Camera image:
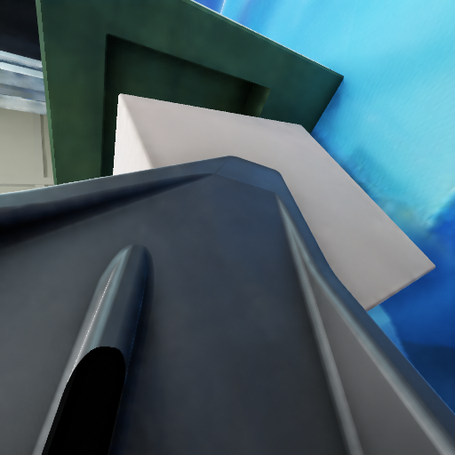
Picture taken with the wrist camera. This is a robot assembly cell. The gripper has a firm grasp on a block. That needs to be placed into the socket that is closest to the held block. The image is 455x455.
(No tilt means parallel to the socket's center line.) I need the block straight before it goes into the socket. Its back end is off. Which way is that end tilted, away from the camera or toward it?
Away from the camera.
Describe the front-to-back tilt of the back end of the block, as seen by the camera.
Leaning away from the camera
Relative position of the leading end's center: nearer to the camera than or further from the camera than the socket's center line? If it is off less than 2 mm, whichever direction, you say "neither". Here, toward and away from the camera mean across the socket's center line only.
neither
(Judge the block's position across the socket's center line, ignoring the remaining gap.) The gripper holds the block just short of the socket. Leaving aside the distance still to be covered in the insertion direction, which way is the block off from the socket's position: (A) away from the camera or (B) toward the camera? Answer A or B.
A
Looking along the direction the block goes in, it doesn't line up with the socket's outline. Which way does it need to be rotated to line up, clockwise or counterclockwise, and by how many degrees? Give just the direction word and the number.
clockwise 1.7
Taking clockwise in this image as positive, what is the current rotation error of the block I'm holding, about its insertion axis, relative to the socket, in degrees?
-1.7°
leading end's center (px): [200, 186]
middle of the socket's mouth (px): [184, 145]
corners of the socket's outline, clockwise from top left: [106, 32], [271, 88], [221, 199], [98, 201]
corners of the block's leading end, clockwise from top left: [118, 91], [301, 124], [235, 226], [107, 244]
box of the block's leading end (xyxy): [107, 91, 301, 244]
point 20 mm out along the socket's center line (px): [203, 174]
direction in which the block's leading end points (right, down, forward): [-0.43, -0.78, 0.46]
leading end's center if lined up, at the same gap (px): [206, 179]
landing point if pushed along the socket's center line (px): [179, 152]
